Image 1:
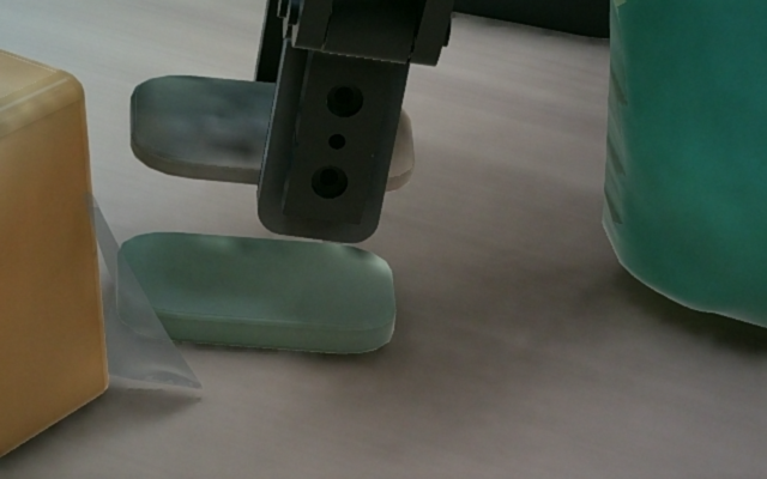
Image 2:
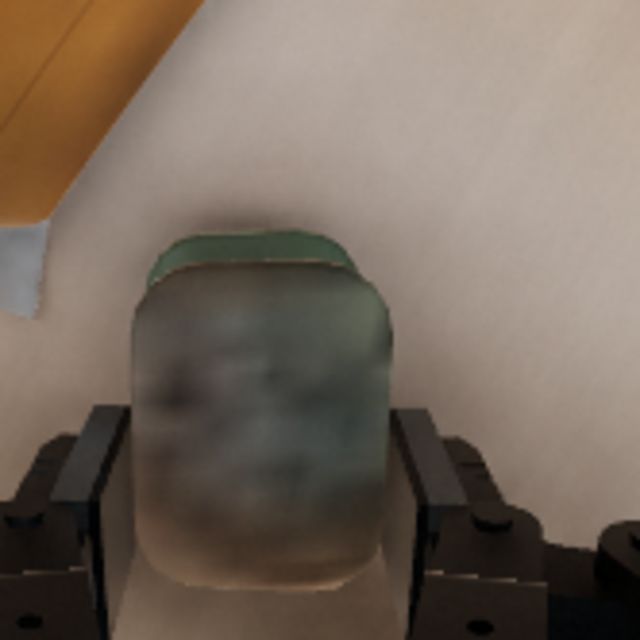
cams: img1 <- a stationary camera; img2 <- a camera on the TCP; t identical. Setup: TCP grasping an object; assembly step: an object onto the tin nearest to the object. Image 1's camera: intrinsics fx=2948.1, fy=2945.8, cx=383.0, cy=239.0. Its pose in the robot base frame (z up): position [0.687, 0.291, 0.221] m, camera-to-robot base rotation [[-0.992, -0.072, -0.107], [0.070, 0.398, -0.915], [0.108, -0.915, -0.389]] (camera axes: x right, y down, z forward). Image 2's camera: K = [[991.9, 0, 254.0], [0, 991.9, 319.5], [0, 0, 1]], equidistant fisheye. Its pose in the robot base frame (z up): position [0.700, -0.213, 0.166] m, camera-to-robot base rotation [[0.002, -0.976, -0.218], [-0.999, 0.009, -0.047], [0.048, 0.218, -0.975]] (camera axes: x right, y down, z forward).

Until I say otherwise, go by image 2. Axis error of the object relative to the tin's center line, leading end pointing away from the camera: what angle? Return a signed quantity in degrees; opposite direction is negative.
0
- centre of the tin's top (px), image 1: [257, 276]
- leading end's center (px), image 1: [271, 142]
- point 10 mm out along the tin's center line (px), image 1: [261, 228]
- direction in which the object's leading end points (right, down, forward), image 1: [-0.12, 0.89, 0.44]
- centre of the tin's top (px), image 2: [252, 379]
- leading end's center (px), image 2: [259, 429]
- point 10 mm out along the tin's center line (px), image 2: [255, 395]
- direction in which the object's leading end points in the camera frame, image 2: [0.02, -0.23, 0.97]
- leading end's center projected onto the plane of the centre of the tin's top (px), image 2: [251, 379]
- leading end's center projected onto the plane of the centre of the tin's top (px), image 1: [257, 277]
